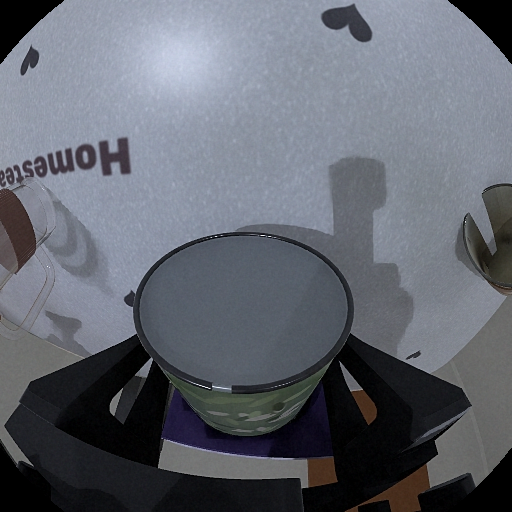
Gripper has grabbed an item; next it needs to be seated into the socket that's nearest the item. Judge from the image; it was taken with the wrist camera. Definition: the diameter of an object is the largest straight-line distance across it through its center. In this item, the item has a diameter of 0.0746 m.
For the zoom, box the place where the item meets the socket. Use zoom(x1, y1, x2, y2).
zoom(80, 242, 350, 512)
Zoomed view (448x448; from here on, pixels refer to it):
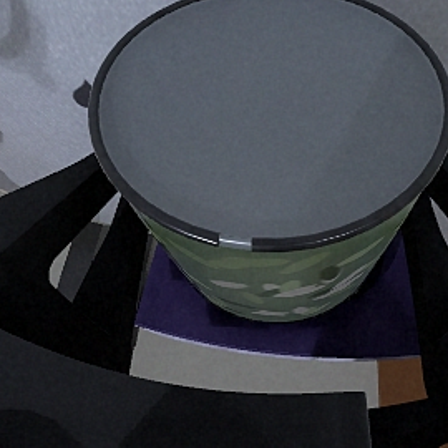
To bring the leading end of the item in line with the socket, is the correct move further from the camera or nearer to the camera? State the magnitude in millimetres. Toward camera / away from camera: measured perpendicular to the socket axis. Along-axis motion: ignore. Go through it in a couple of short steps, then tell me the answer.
Leading end at x=275, y=227, socket at x=303, y=217
Gap along the axis ≈ 4.2 mm
Pushed straight in, it lands at x=276, y=232
Its miss has a component of 14.9 px nearer to the camera
Scale that way ≈ 2.37 px/mm
Offset = 14.9 / 2.37 = 6.3 mm
Final answer: Further, 6.3 mm
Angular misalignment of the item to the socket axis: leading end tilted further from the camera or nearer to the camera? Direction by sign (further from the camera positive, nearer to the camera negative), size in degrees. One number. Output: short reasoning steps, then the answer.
Leading end at x=275, y=227
50 mm back along its center line: x=272, y=150
If it were straight, that would be at x=271, y=152
The difference has a component of 2.0 px further from the camera
At about 3.25 px/mm, that's 2.0 / 3.25 = 0.6 mm
Its tail end leans asin(0.6 / 50) = 1° that way, so its leading end points nearer to the camera
Final answer: -1
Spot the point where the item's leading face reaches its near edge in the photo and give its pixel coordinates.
x=271, y=327
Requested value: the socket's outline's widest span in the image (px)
198 px
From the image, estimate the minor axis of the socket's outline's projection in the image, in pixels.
168 px
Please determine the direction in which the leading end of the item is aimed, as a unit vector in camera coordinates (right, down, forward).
[-0.02, 0.82, 0.57]
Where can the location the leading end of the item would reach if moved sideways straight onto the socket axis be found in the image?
x=304, y=213
